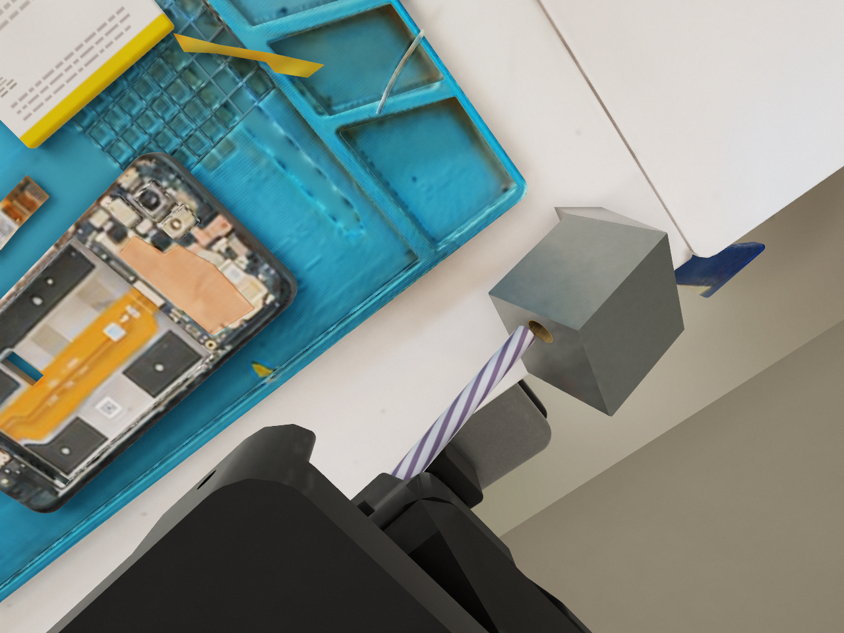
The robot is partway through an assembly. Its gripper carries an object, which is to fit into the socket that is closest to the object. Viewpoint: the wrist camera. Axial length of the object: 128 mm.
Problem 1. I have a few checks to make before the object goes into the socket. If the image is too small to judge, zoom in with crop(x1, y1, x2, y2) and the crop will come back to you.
crop(470, 310, 570, 410)
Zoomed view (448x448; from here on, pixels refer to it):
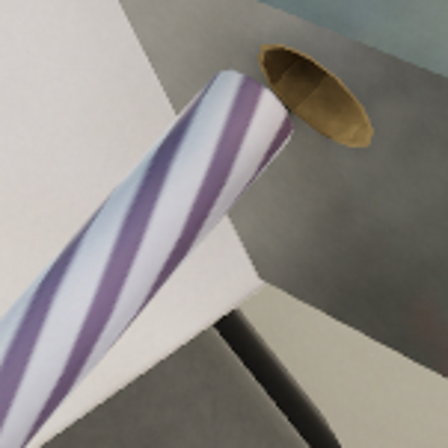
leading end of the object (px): (255,102)
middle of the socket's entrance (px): (314,95)
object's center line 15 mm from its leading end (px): (135,241)
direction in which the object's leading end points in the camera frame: [0.66, -0.68, 0.31]
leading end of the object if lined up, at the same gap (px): (295,116)
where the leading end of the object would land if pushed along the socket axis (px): (274,82)
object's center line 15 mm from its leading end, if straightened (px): (127,237)
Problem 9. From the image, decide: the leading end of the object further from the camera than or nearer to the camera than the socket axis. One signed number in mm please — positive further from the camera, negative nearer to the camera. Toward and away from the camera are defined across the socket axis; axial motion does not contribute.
3
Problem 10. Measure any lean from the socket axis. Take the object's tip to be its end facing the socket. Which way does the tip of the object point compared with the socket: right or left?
Left
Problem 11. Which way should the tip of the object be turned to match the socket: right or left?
Right
